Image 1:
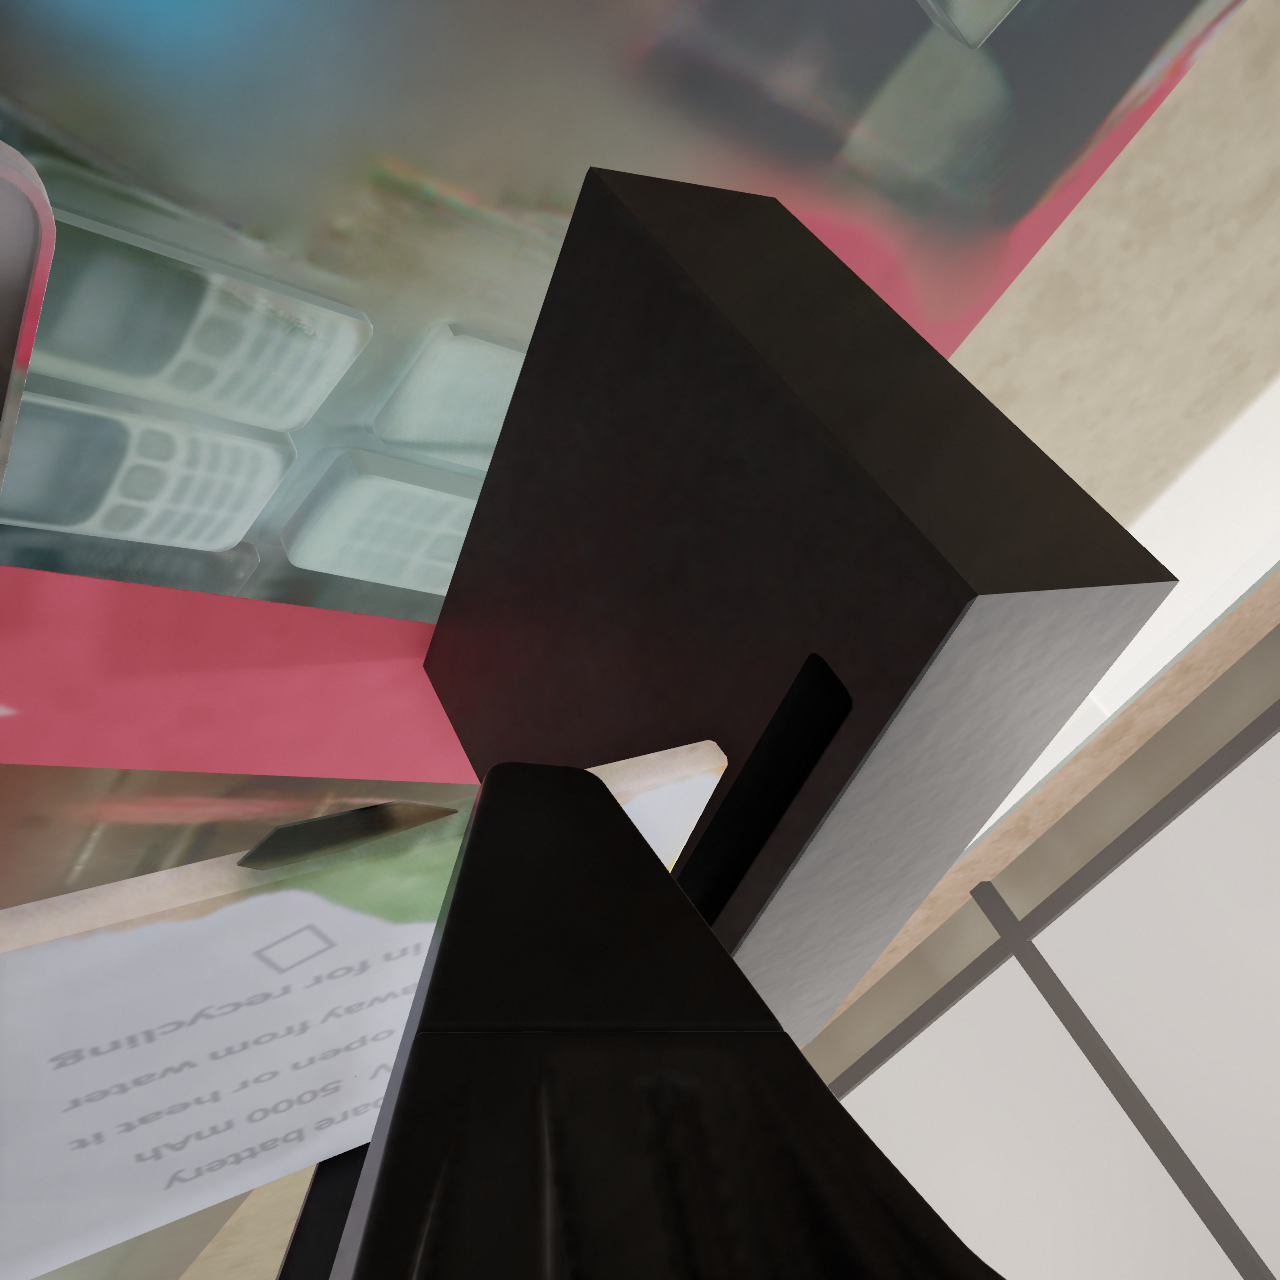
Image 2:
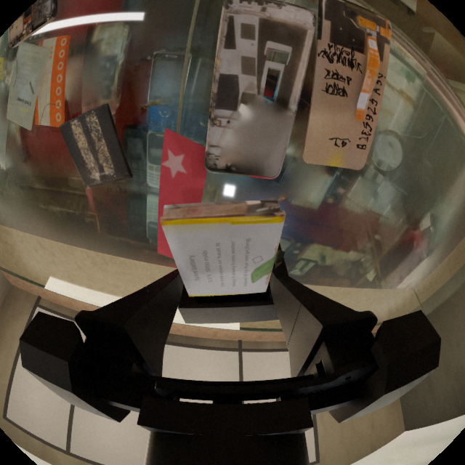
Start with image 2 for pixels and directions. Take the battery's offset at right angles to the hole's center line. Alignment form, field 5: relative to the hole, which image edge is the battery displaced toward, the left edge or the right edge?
Left edge
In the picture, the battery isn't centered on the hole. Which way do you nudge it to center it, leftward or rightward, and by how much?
Rightward, 4.5 mm
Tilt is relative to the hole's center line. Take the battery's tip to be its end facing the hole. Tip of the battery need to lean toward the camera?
Yes
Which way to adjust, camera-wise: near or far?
Far.
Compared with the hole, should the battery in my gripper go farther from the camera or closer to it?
It should go farther from the camera.
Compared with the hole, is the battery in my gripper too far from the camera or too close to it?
It's too close to the camera.
